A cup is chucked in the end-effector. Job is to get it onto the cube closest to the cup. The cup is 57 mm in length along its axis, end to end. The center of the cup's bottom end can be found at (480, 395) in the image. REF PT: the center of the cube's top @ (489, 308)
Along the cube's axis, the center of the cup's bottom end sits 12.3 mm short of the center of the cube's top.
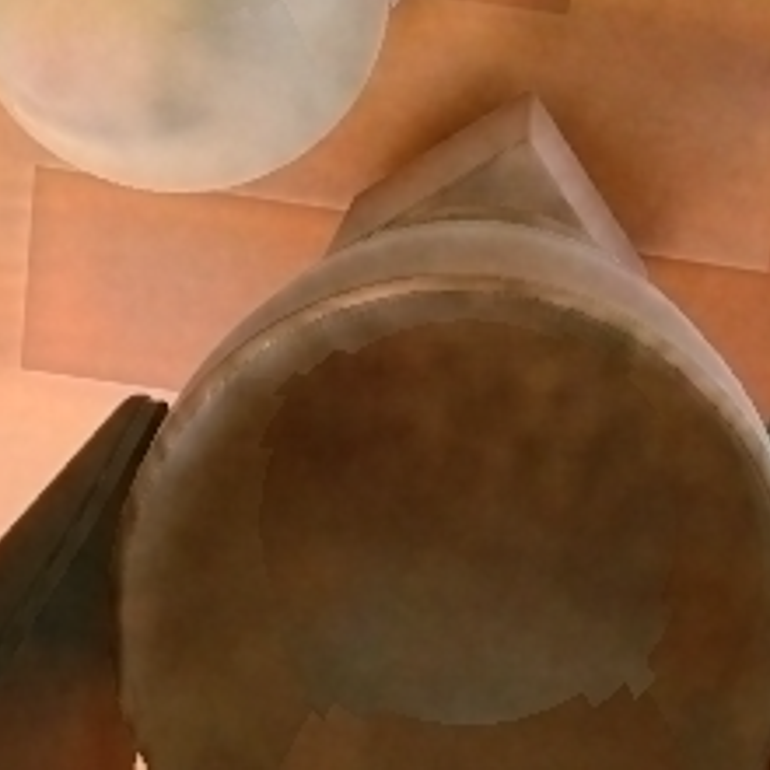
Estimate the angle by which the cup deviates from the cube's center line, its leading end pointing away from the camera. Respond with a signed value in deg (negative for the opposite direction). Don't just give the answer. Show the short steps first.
If it were straight, the cup would be seen about 23° from end-on
It's seen about 15° from end-on
Its rear end leans 23 - 15 = 8° towards the camera, so its leading end points away from the camera
=> 8

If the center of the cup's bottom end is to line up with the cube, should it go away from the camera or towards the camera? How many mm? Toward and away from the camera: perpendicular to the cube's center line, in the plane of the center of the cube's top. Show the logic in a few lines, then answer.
Leading end at (480, 395), cube at (489, 308)
Gap along the axis ≈ 12.3 mm
Pushed straight on, it lands at (485, 352)
Its miss has a component of 44.1 px away from the camera
Scale that way ≈ 8.28 px/mm
Offset = 44.1 / 8.28 = 5.3 mm
=> 5.3 mm towards
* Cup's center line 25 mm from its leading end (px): (473, 470)
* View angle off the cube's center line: 20°
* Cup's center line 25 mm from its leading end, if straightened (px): (465, 507)
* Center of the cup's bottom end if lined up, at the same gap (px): (484, 348)
